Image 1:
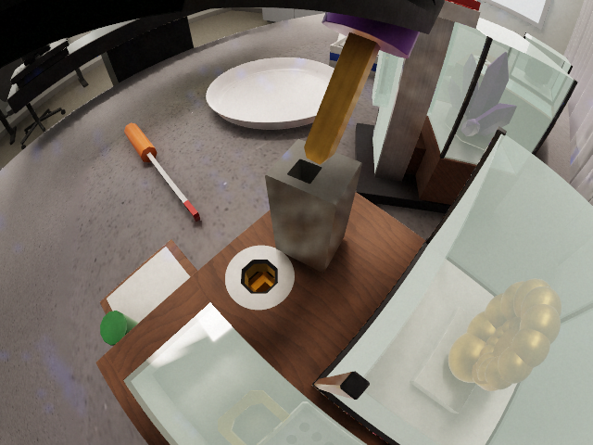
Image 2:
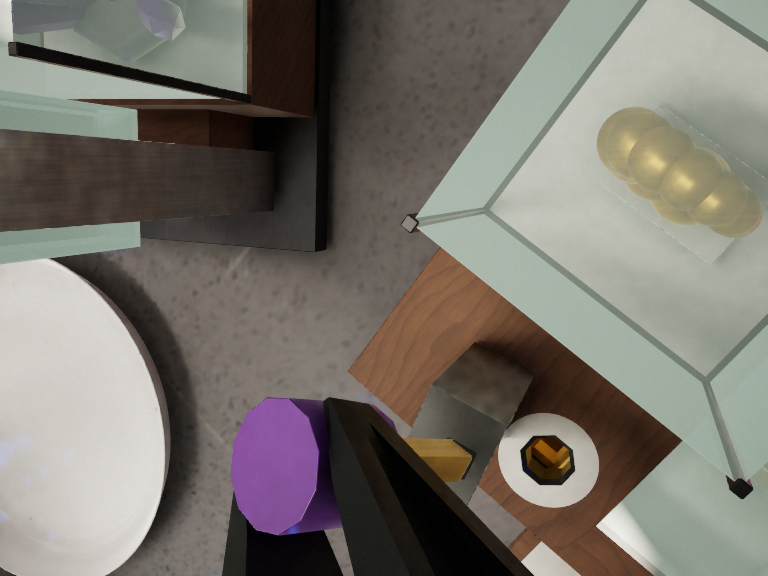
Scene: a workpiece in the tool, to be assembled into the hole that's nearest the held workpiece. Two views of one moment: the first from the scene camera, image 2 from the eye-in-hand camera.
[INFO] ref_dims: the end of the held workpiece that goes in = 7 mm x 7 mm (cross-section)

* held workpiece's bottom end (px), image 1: [315, 160]
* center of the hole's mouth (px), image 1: [304, 170]
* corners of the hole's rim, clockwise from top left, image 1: [299, 158], [322, 167], [310, 184], [286, 174]
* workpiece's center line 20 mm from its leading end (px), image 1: [343, 92]
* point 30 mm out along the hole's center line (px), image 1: [305, 81]
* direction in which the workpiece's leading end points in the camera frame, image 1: [-0.32, 0.76, 0.56]
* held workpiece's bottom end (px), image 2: [461, 460]
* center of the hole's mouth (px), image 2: [455, 458]
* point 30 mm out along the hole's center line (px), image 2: [419, 514]
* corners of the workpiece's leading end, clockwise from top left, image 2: [458, 442], [476, 456], [464, 478], [447, 463]
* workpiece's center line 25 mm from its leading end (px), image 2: [392, 461]
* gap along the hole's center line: 8.0 mm
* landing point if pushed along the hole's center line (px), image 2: [469, 447]
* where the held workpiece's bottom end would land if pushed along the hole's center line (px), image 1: [314, 179]

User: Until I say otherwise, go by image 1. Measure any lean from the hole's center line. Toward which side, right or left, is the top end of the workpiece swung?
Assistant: right

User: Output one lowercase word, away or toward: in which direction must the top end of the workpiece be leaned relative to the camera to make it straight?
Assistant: toward

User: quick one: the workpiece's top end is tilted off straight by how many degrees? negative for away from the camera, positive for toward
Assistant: -20.9°

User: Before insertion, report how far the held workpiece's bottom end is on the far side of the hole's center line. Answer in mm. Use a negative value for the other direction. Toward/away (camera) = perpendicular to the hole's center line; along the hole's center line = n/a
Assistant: -3.5

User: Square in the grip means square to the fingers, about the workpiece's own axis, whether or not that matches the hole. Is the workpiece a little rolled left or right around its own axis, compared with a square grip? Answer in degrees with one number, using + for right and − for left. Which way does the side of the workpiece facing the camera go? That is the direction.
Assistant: 30.3
